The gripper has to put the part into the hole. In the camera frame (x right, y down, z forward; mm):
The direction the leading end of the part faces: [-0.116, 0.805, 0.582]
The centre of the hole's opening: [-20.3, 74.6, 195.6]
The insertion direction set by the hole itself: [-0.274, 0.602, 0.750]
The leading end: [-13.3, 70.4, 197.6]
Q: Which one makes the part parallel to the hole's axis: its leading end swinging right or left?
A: Left
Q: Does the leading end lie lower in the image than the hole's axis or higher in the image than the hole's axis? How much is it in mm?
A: 4.5 mm higher
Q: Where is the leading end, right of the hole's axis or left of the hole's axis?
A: Right
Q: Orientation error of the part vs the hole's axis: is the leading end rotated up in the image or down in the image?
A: Down
